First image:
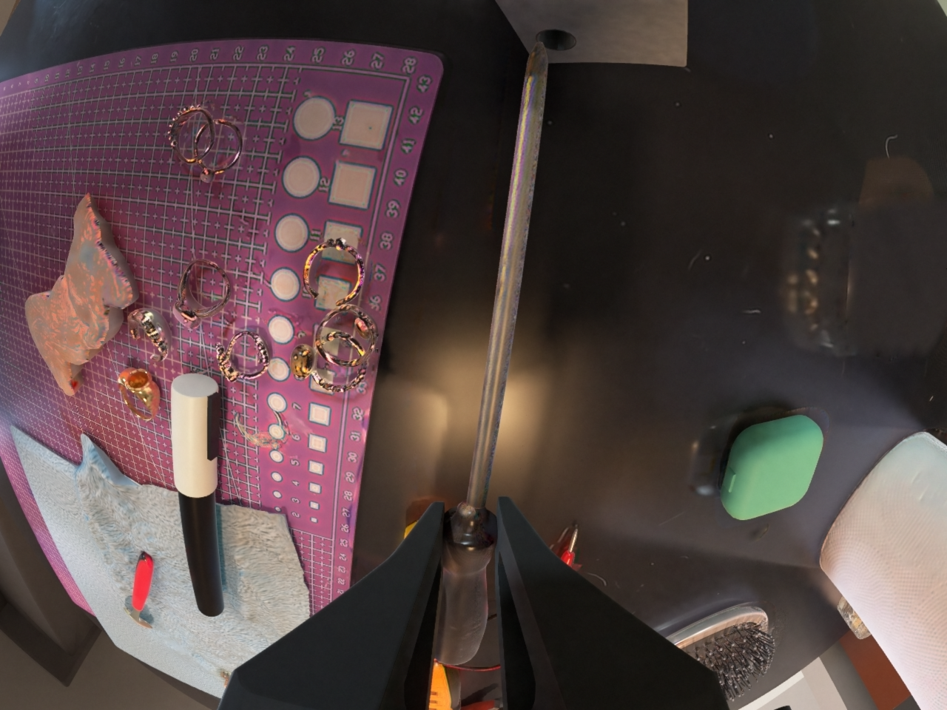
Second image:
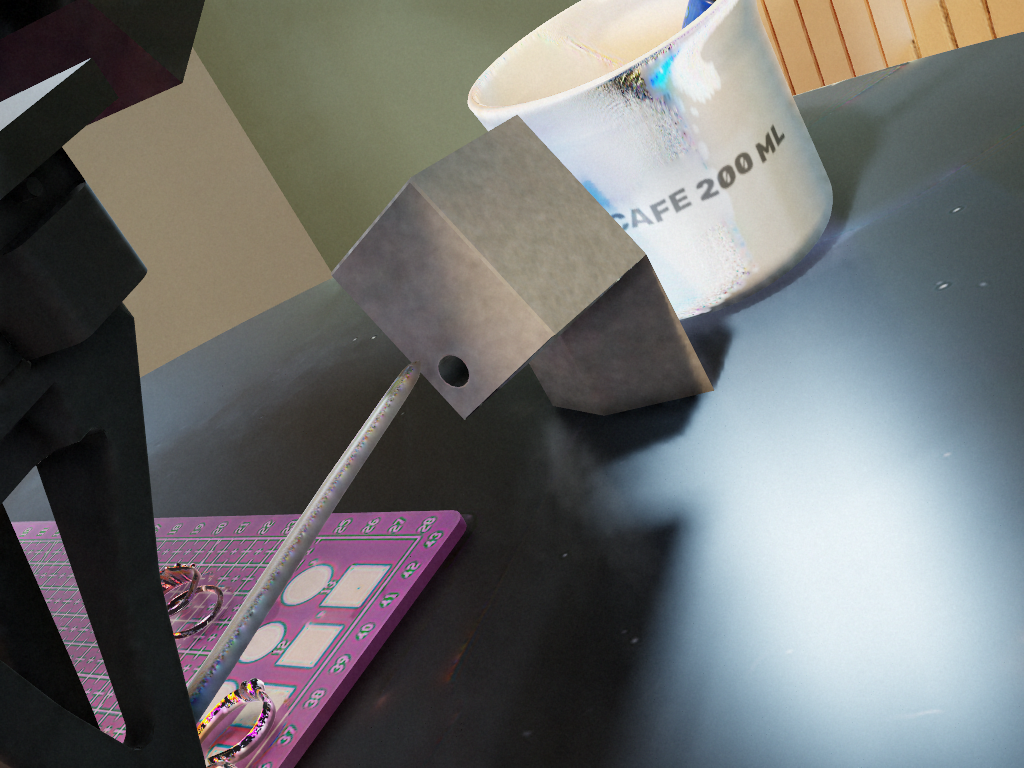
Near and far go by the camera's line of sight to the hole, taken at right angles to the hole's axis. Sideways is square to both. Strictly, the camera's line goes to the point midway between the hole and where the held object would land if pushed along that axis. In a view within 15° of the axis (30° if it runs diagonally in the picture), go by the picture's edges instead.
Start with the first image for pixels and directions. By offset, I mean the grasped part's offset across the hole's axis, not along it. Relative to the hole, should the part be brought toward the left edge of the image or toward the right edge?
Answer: It should be brought toward the right edge.

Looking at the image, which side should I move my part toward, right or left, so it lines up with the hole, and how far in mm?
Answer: Right, 3 mm

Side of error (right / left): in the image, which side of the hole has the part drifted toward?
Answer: Left

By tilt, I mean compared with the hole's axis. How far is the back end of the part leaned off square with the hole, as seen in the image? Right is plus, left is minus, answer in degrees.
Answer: -2.1°

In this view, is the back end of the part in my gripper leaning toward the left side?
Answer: Yes

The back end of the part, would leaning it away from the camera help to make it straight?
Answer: No

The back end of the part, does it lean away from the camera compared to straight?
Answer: Yes

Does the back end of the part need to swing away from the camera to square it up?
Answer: No

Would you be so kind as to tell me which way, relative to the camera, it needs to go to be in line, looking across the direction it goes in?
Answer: Away from the camera

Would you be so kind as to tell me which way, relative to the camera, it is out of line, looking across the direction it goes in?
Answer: Toward the camera

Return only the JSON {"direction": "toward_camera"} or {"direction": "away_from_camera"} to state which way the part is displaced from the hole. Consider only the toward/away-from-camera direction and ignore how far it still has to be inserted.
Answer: {"direction": "toward_camera"}
